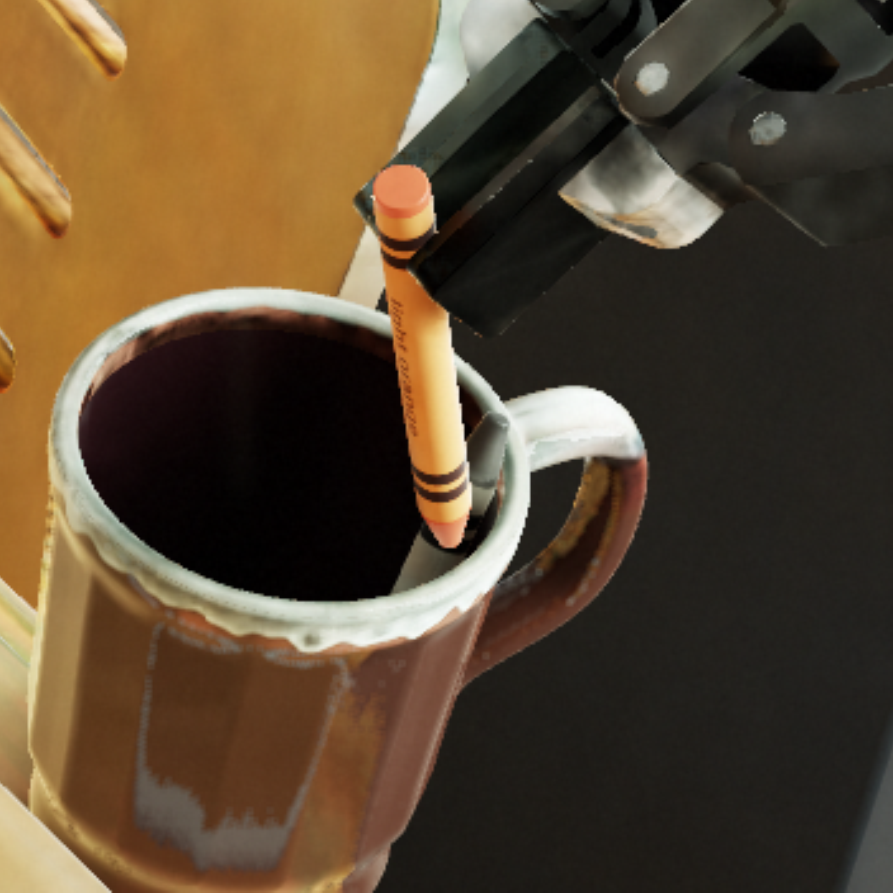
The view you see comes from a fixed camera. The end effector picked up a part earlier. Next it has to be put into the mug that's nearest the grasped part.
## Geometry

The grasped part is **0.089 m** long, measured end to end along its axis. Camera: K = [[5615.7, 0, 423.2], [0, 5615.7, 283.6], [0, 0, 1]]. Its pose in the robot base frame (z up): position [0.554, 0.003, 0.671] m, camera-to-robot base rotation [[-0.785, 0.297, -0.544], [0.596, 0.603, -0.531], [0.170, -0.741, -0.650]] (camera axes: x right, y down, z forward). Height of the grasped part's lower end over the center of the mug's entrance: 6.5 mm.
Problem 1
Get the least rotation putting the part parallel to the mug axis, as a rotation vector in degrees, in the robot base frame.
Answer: [2, -19, 0]

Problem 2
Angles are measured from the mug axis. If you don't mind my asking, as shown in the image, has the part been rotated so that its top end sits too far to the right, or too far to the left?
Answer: Its top end sits 12° too far to the left.

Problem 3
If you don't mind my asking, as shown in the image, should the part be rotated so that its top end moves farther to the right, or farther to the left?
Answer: Its top end should move 12° farther to the right.

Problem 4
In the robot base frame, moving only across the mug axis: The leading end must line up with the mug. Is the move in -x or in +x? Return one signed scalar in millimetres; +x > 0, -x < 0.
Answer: 4.0

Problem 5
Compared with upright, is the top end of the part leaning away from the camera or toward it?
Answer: toward

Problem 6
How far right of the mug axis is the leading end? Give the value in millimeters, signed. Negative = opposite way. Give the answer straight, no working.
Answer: 26.5

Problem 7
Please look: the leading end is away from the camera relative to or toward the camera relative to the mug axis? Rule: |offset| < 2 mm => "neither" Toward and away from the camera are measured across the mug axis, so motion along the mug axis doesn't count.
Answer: Toward

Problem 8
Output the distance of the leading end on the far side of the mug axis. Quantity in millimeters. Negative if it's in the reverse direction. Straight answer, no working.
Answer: -20.2

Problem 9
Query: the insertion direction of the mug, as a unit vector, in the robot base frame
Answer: [0.00, 0.00, -1.00]
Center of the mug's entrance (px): (293, 444)
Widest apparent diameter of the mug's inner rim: 437 px
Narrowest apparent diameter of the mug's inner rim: 292 px
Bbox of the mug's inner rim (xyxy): [75, 297, 507, 599]
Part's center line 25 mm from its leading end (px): (437, 447)
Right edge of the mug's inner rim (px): (508, 493)
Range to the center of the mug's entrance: 86.4 cm
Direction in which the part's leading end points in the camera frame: [0.08, 0.58, 0.81]
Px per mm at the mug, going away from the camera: 4.4
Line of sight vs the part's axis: 33°
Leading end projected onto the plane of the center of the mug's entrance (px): (442, 571)
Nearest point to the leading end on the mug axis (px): (300, 413)
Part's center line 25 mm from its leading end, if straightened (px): (479, 419)
